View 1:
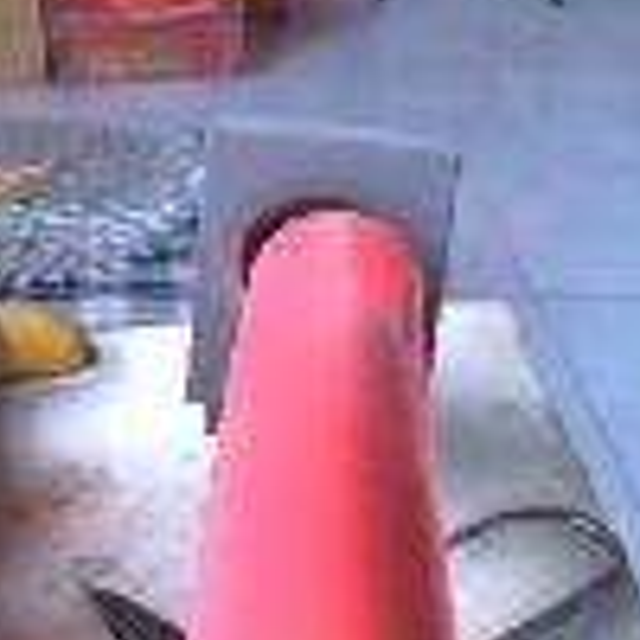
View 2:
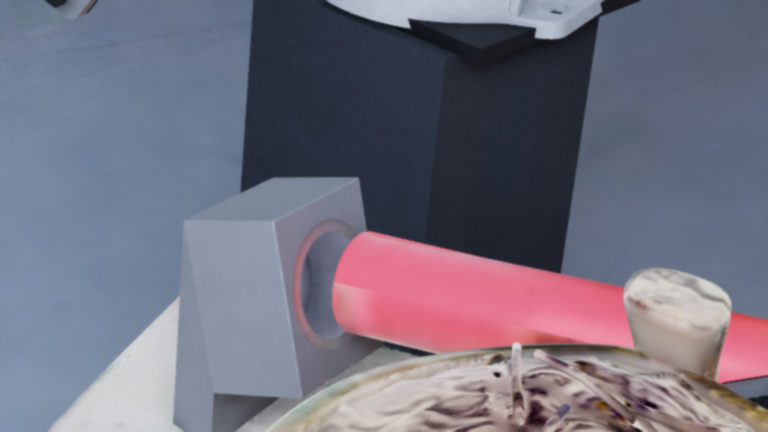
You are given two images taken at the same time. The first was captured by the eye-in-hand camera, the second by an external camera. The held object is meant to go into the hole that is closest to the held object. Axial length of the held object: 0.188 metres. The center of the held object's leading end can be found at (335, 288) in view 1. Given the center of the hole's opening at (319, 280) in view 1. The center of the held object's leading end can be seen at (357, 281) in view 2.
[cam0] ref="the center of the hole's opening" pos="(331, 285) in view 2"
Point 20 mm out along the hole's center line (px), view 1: (317, 300)
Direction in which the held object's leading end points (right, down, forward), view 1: [-0.01, -0.51, 0.86]
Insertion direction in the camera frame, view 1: [-0.01, -0.34, 0.94]
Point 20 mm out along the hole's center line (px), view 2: (379, 286)
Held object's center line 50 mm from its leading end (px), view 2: (483, 309)
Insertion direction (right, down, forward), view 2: [-0.84, -0.01, 0.54]
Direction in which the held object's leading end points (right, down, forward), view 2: [-0.87, -0.18, 0.46]
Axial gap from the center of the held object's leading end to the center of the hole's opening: 8.7 mm
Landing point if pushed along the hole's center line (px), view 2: (337, 281)
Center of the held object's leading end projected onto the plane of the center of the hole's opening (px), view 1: (336, 280)
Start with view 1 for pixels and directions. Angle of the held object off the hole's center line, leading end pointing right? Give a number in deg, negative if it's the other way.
0
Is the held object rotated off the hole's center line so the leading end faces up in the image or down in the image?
Up
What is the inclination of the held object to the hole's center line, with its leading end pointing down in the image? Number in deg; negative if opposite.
-11
